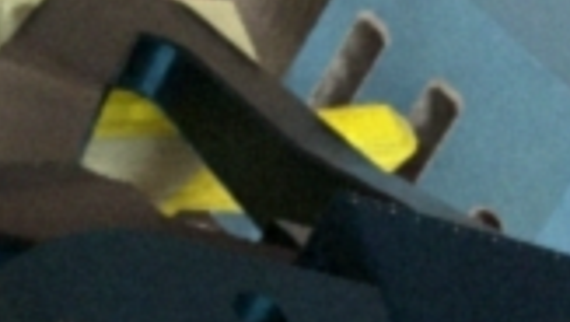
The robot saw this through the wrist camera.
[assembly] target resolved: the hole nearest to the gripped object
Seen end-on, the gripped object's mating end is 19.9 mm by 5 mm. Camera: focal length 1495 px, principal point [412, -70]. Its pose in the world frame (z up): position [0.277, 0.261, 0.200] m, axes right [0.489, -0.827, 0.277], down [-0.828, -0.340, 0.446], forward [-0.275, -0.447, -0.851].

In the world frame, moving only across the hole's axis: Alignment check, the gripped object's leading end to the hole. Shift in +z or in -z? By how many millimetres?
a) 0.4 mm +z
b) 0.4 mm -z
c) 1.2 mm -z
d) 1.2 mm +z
d
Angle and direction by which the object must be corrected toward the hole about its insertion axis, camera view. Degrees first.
19° counterclockwise
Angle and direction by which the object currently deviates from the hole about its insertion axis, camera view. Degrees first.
19° clockwise
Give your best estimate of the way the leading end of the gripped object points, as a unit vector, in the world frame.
[0.04, -0.90, -0.42]
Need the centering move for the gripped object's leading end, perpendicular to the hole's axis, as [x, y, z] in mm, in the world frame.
[1.0, -0.7, 1.2]
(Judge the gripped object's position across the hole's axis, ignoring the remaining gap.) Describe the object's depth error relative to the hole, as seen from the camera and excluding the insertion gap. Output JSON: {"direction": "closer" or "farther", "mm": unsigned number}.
{"direction": "farther", "mm": 1.7}
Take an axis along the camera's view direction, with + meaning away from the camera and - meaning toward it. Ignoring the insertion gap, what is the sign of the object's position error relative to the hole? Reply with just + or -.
+
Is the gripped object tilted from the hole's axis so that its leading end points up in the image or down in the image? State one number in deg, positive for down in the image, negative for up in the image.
1
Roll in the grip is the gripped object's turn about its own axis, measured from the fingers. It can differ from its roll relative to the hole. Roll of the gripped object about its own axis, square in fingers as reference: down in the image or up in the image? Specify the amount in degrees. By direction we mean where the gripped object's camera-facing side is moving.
down, 18°
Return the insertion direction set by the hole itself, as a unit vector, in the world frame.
[0.00, -0.87, -0.49]
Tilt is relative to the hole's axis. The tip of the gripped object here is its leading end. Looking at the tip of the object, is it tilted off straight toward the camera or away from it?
Toward
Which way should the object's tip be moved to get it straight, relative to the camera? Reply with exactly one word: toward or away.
away
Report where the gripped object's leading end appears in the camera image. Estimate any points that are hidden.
[384, 157]
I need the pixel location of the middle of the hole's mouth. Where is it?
[407, 157]
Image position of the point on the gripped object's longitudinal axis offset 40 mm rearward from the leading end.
[142, 167]
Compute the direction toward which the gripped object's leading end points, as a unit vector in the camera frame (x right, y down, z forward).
[0.65, 0.09, 0.76]
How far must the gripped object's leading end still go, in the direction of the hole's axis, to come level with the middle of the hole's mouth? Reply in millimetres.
2.8 mm
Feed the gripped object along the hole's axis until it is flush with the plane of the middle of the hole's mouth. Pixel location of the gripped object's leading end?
[397, 156]
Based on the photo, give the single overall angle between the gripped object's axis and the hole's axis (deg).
4°
